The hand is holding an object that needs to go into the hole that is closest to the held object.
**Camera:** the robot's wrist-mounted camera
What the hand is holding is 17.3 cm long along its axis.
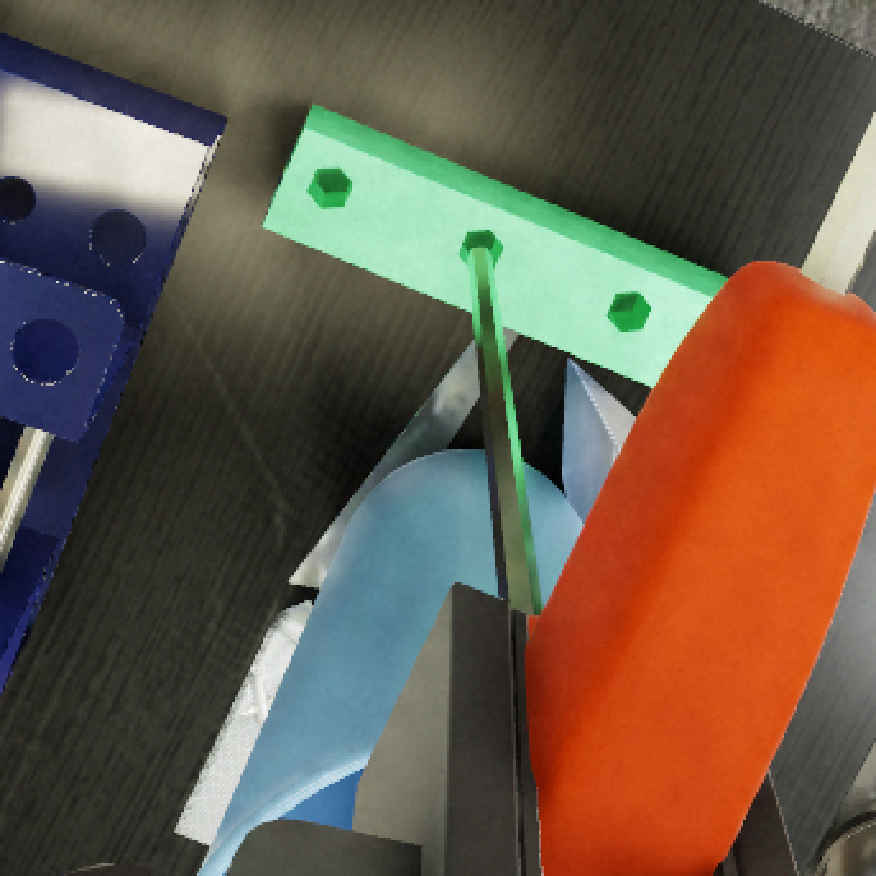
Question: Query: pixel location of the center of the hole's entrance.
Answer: [481, 250]
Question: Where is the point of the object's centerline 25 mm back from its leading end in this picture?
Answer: [487, 294]
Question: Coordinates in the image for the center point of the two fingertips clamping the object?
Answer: [561, 721]
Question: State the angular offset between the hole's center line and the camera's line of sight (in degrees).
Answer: 17
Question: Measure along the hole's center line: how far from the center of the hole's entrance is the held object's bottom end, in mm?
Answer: 15.1 mm
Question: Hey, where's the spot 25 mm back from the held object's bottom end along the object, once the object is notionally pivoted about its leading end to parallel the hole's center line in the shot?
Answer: [486, 298]
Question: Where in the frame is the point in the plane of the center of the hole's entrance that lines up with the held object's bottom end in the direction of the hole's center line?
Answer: [475, 234]
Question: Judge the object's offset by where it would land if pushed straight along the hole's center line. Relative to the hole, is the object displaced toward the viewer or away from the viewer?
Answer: Toward the viewer
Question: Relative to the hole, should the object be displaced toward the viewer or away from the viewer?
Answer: Away from the viewer
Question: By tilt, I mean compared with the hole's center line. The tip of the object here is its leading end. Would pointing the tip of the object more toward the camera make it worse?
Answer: No
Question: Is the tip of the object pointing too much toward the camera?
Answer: No
